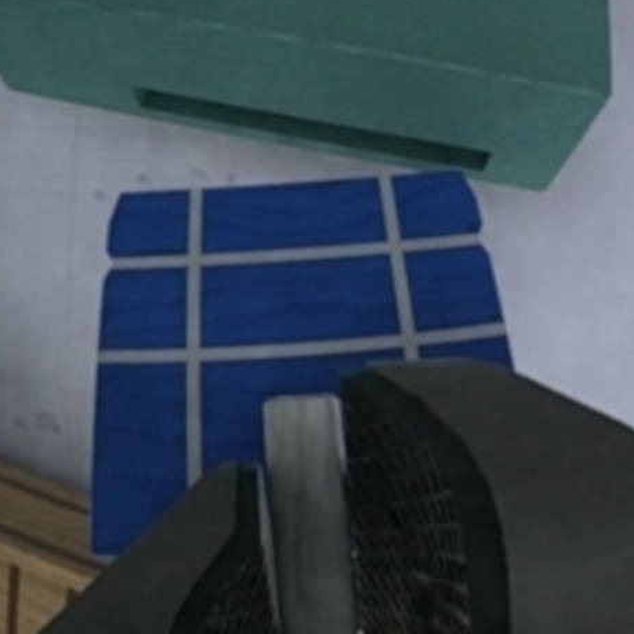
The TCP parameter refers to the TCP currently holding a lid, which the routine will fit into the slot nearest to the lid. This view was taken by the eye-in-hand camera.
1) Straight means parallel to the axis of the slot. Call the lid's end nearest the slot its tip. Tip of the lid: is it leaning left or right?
Left.
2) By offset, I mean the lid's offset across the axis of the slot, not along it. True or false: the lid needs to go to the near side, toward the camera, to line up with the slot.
False
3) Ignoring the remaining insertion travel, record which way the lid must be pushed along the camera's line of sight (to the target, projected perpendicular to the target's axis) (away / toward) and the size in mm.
Away, 1.9 mm
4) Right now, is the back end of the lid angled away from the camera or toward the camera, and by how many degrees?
Toward the camera, 13 degrees
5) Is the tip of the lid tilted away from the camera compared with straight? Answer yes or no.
yes
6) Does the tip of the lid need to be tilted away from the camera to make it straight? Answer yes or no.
no
